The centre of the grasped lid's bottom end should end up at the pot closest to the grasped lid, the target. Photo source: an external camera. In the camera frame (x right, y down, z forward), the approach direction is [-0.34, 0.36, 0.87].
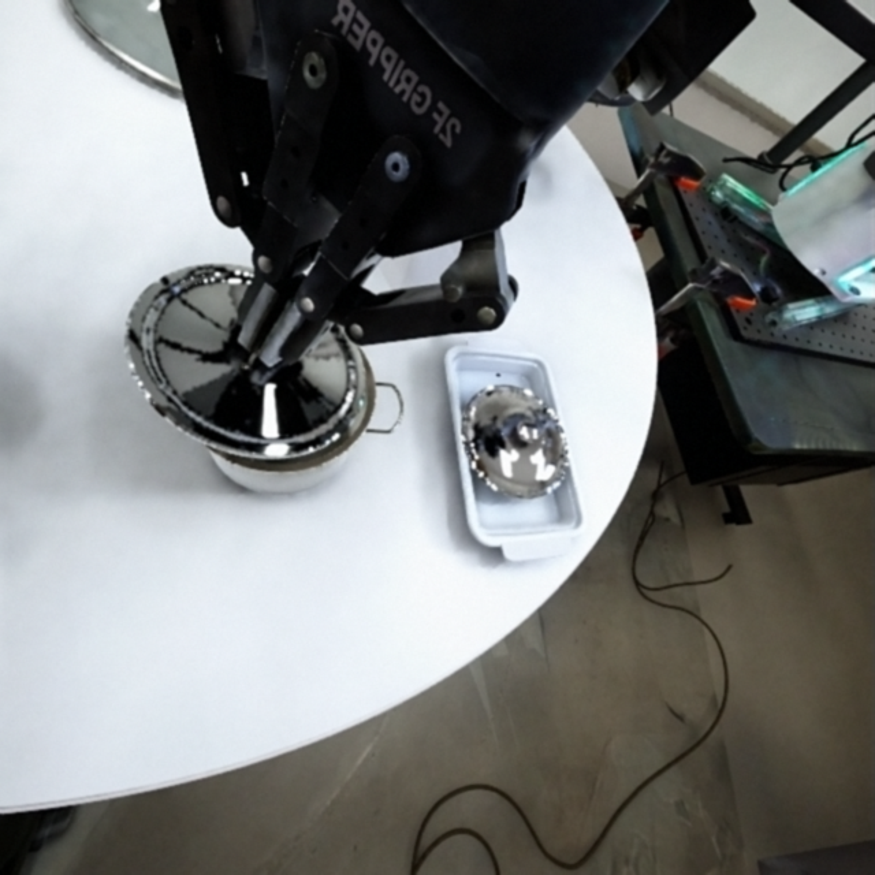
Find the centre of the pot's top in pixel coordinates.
[284, 382]
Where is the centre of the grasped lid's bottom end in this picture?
[263, 357]
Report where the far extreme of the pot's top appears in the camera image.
[280, 305]
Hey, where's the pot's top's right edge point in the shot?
[376, 384]
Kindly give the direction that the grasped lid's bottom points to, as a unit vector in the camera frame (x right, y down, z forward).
[-0.56, 0.38, 0.73]
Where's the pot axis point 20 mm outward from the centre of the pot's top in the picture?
[284, 362]
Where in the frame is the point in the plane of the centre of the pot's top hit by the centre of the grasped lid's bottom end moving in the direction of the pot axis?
[265, 381]
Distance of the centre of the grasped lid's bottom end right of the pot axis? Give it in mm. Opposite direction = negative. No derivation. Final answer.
-9
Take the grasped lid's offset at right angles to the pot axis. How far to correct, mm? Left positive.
-9 mm
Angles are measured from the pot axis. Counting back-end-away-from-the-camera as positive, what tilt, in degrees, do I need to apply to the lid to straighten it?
-2 degrees
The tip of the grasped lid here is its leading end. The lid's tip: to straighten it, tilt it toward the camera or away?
Away, by 2°.
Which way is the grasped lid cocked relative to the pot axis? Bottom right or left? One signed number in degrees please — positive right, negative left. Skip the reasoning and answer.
-14
